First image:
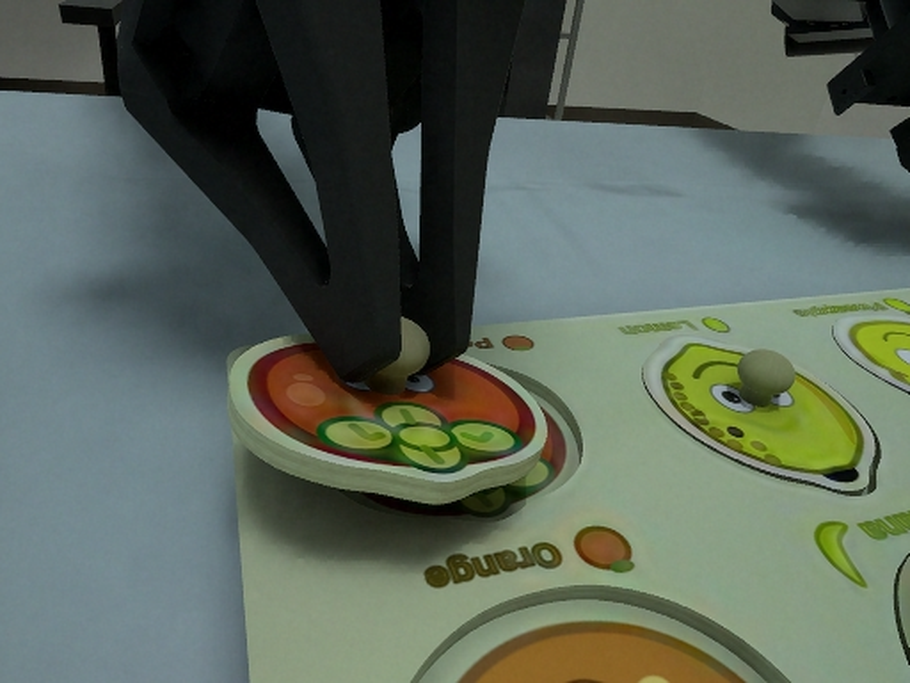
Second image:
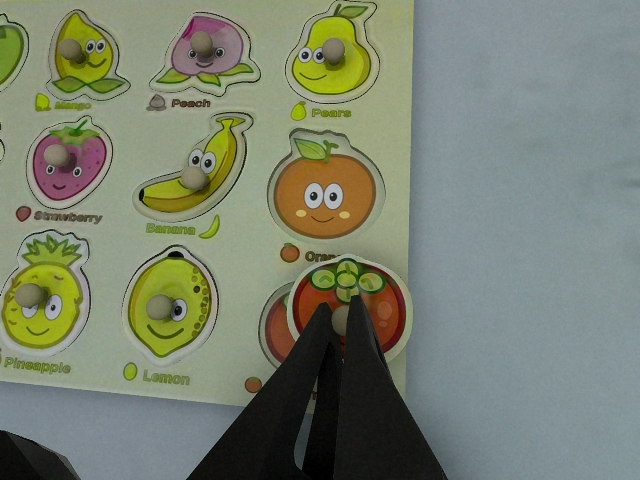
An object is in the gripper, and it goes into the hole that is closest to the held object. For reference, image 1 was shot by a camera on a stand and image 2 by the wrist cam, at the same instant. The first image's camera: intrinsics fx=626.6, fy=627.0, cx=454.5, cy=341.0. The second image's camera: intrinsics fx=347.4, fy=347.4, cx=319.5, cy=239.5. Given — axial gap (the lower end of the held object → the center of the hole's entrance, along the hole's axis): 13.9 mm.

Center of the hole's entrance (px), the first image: (449, 426)
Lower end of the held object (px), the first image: (393, 412)
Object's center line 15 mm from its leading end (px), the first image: (413, 331)
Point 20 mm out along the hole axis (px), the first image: (460, 342)
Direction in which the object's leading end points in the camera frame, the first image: [-0.24, 0.90, 0.36]
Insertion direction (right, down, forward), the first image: [-0.11, 0.84, 0.53]
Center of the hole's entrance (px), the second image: (316, 329)
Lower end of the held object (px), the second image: (348, 310)
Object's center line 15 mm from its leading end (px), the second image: (339, 315)
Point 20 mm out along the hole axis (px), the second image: (310, 332)
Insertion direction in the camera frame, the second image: [0.10, 0.19, 0.98]
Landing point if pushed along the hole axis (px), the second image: (349, 310)
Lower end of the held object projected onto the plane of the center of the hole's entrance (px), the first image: (389, 472)

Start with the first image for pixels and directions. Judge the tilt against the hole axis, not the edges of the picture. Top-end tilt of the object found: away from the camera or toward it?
The top end is tilted 10° away from the camera.

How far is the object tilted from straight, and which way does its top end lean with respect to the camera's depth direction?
10 degrees, top end away from the camera

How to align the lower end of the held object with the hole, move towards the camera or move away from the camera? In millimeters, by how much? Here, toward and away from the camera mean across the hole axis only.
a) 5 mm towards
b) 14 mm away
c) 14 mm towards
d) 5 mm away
b

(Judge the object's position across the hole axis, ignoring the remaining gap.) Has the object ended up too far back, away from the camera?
No
